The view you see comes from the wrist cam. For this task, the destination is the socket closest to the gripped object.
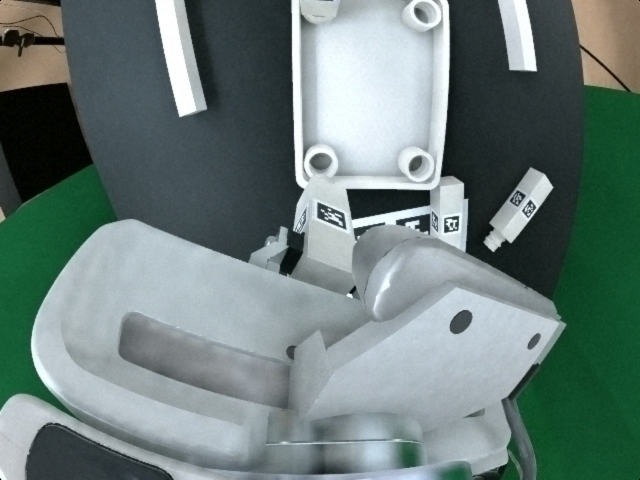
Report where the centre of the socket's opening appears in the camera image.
(321, 165)
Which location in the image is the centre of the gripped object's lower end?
(321, 183)
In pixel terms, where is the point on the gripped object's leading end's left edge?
(309, 183)
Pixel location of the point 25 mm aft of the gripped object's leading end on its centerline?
(321, 196)
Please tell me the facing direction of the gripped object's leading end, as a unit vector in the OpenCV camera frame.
[0.00, -0.59, 0.81]
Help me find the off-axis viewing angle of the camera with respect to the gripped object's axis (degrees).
25 degrees
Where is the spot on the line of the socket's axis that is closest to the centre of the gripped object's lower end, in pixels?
(321, 171)
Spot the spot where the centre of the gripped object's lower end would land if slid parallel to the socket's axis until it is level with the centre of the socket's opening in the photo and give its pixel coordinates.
(320, 176)
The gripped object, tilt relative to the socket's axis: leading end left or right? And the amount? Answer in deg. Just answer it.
Right, 1 degree
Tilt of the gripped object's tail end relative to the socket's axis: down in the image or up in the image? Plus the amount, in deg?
Down, 7 degrees
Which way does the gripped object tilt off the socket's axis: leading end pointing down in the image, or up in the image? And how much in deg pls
Up, 7 degrees
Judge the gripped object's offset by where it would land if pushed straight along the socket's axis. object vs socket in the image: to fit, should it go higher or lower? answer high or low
high
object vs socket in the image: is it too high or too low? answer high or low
low
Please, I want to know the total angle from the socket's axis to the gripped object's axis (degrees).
8 degrees
